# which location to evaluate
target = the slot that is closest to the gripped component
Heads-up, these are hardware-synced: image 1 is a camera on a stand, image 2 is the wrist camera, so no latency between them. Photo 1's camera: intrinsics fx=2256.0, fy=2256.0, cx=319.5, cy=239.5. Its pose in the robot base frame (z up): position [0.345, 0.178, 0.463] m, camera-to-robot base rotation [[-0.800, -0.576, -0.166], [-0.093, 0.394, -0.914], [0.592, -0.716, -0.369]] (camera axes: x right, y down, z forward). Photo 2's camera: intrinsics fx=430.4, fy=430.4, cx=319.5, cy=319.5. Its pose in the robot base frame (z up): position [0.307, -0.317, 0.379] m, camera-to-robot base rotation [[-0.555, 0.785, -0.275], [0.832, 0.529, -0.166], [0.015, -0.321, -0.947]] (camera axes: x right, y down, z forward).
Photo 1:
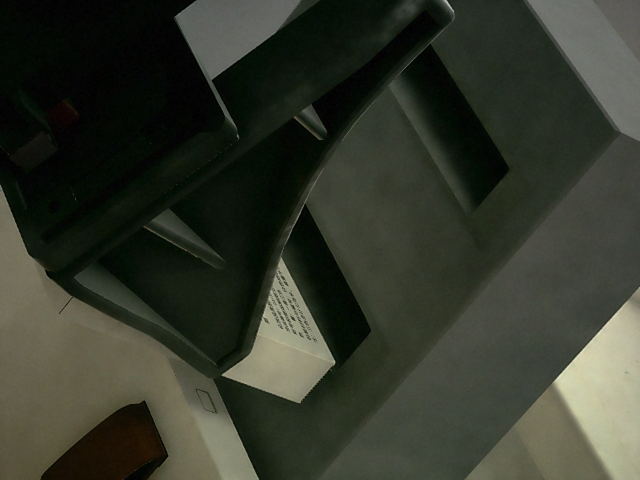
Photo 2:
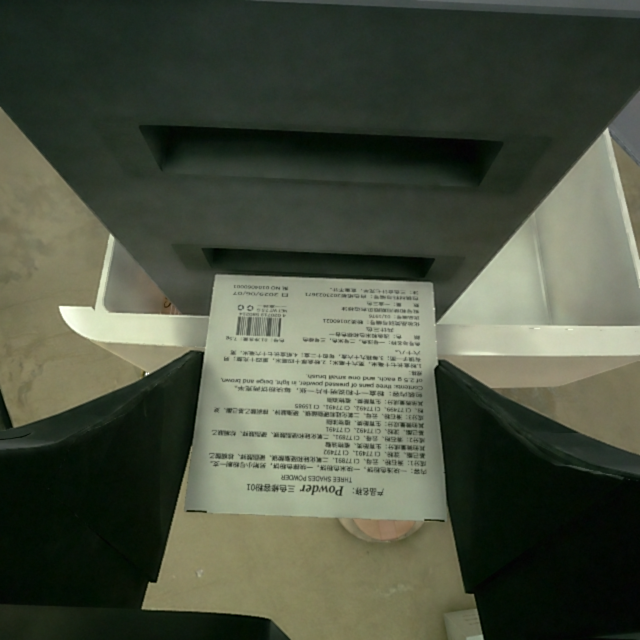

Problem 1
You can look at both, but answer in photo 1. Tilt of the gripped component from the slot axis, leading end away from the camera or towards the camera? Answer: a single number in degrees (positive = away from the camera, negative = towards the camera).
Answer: +1
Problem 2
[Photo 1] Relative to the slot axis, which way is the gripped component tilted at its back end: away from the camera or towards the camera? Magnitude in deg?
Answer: 1° towards
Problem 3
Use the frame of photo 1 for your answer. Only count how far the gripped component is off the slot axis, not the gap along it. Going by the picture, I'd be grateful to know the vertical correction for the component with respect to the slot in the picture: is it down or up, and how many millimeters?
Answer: Up, 11 mm
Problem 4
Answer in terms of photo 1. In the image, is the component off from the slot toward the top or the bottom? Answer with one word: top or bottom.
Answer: bottom
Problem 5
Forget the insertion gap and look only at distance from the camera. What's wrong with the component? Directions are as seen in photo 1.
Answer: Too far from the camera.
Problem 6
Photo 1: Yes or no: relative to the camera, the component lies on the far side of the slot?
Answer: Yes
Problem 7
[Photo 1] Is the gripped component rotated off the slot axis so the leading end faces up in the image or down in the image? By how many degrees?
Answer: 1° down
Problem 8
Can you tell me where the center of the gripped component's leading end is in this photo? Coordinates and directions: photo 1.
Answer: (267, 282)
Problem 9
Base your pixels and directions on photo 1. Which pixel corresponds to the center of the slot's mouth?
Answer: (300, 251)
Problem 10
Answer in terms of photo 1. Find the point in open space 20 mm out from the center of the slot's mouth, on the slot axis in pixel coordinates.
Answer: (242, 228)
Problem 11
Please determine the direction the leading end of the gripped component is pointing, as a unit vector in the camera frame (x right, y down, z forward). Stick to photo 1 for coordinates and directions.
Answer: [0.71, 0.30, 0.63]
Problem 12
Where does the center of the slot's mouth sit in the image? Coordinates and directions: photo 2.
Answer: (318, 263)
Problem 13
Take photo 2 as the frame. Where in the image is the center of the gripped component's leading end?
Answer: (323, 286)
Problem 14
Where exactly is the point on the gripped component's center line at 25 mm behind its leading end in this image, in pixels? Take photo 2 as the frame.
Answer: (321, 351)
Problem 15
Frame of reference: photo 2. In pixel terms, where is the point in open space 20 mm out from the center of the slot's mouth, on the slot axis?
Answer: (315, 317)
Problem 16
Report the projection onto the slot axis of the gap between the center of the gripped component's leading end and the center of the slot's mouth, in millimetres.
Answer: 4
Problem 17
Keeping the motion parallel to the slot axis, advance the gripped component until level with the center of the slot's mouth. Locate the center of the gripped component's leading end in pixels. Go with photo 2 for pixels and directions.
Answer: (324, 276)
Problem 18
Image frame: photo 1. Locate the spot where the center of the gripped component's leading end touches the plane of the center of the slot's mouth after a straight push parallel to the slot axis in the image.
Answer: (279, 286)
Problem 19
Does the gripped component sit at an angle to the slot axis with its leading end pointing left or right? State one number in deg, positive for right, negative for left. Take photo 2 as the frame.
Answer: 0
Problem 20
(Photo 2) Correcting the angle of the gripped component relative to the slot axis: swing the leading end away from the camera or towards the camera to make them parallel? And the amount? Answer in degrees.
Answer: 2° towards
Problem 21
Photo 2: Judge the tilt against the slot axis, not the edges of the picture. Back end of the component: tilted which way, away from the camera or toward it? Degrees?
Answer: Toward the camera, 2°
